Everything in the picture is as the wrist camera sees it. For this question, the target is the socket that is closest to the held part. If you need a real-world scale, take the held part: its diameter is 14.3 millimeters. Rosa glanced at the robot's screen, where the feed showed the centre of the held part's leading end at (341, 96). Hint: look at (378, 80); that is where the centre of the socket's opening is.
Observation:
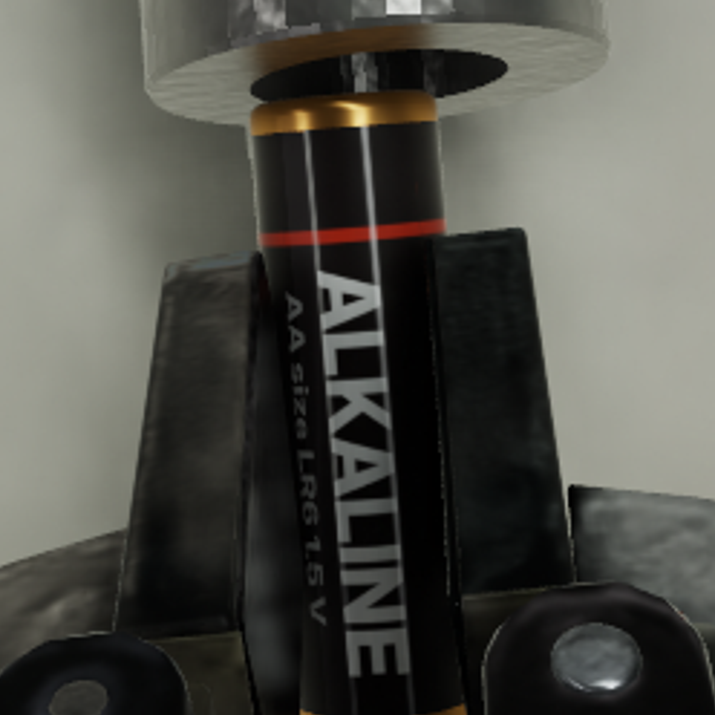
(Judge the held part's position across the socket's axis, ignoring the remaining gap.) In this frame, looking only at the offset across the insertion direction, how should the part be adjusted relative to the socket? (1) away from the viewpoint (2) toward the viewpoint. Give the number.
1

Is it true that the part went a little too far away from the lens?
No

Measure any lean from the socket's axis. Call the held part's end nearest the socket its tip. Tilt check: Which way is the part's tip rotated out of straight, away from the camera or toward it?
The tip is rotated 9.6° toward the camera.

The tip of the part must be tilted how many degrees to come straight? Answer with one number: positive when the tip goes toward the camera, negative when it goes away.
-9.6°
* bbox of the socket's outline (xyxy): [249, 49, 508, 108]
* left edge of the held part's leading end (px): (246, 104)
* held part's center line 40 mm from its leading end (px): (385, 638)
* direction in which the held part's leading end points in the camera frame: [-0.08, -1.00, 0.03]
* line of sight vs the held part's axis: 87.9 degrees
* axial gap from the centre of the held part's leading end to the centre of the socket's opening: 1.4 mm
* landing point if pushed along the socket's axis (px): (340, 79)
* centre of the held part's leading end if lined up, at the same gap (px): (380, 98)
